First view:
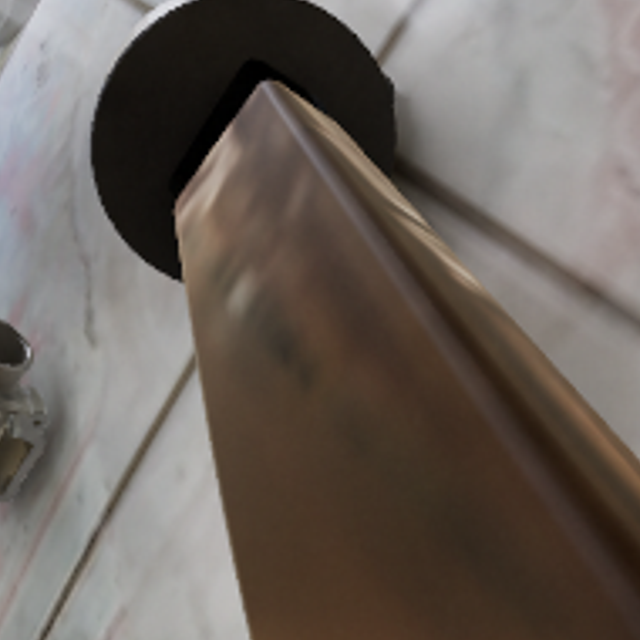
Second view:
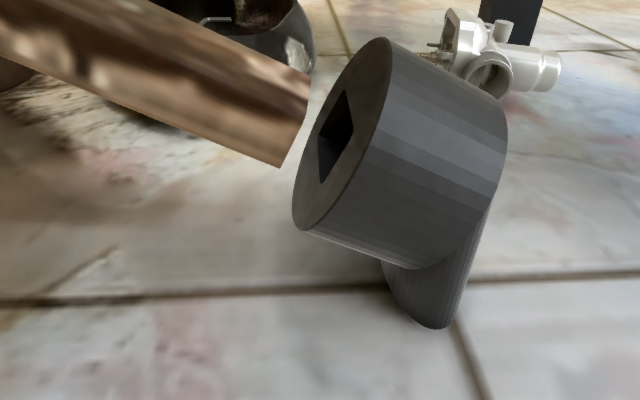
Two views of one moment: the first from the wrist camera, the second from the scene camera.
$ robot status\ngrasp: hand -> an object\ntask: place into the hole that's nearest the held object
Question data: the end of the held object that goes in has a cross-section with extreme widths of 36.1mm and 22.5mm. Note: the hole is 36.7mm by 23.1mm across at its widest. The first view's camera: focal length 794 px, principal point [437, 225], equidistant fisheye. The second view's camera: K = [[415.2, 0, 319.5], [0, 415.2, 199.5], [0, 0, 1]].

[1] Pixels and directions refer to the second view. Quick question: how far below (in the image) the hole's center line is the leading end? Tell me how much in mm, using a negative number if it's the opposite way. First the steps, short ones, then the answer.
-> Leading end at [296, 120], hole at [333, 134]
Gap along the axis ≈ 13.6 mm
Pushed straight in, it lands at [330, 135]
Its miss has a component of 2.1 px down in the image
Scale that way ≈ 2.85 px/mm
Offset = 2.1 / 2.85 = 0.7 mm
Answer: +0.7

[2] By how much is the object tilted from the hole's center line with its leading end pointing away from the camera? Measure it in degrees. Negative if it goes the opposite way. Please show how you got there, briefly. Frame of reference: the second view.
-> If it were straight, the object would be seen about 80° from end-on
It's seen about 84° from end-on
Its back end leans 84 - 80 = 4° away from the camera, so its leading end points toward the camera
Answer: -4

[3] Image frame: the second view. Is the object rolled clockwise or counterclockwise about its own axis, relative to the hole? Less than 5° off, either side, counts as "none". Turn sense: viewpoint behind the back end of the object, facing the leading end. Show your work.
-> Across its leading end, its midline runs from [284, 145] to [309, 93]
Matched to the hole, that would run from [284, 145] to [309, 92]
So it's rolled about 2° clockwise
Answer: none

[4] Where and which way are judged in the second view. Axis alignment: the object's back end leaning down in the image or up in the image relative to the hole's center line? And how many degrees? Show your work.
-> Leading end at [296, 120]
50 mm back along its center line: [153, 56]
If it were straight, that would be at [151, 56]
The difference has a component of 1.1 px up in the image
At about 3.21 px/mm, that's 1.1 / 3.21 = 0.3 mm
Its back end leans asin(0.3 / 50) = 0° that way
Answer: 0°

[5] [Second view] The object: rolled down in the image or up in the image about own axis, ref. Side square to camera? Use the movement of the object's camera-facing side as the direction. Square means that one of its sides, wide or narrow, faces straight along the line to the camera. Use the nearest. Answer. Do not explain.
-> Down

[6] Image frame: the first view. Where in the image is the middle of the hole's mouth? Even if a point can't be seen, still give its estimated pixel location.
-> [247, 148]

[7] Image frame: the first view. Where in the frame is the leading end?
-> [258, 171]

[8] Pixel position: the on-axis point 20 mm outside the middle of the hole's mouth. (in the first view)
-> [260, 169]

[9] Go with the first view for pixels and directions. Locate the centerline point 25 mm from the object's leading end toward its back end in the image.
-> [276, 213]

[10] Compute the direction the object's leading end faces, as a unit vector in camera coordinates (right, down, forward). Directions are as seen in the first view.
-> [-0.34, -0.37, 0.87]

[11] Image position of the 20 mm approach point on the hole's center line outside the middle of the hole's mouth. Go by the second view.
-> [281, 111]

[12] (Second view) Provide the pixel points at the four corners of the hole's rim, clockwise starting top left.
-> [344, 86], [354, 132], [320, 188], [316, 135]

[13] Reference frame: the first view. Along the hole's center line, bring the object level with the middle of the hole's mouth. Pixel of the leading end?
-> [249, 157]
